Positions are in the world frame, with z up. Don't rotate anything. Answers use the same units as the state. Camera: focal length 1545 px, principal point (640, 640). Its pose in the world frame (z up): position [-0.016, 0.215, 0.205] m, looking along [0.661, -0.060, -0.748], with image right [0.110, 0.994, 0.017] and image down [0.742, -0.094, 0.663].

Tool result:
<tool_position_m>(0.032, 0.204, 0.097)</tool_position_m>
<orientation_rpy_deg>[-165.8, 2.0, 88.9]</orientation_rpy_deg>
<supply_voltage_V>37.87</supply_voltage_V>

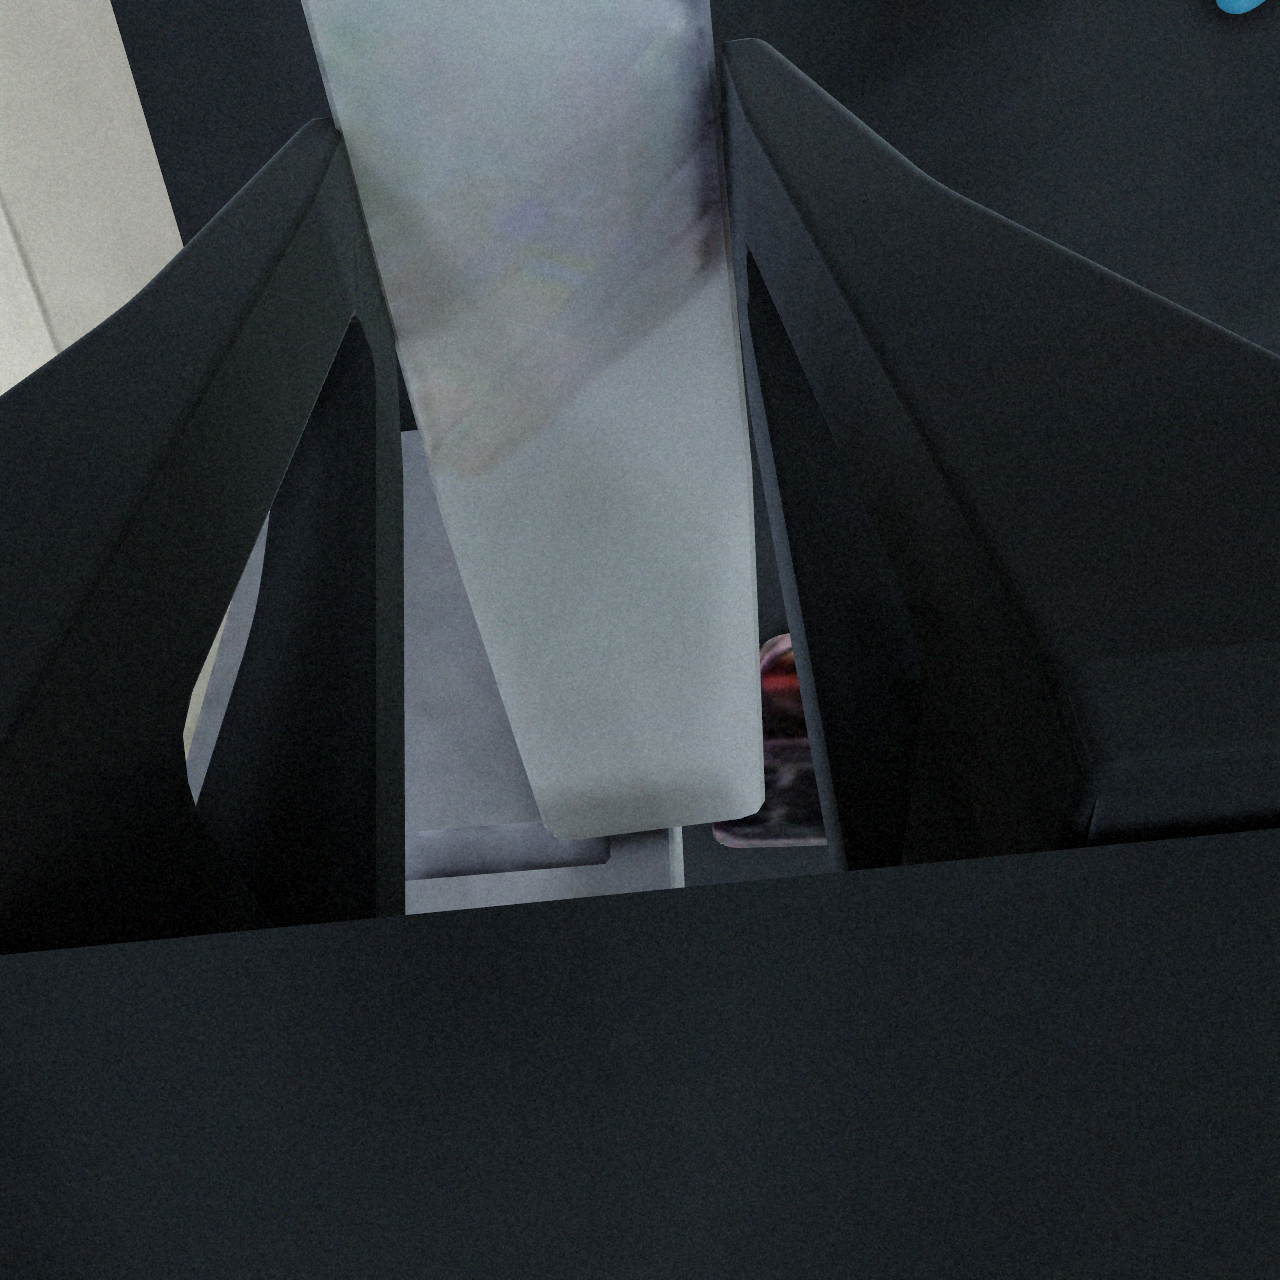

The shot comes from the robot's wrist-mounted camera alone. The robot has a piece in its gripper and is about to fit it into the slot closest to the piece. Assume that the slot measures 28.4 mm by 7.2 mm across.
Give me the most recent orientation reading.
[-165.8, 2.0, 88.9]
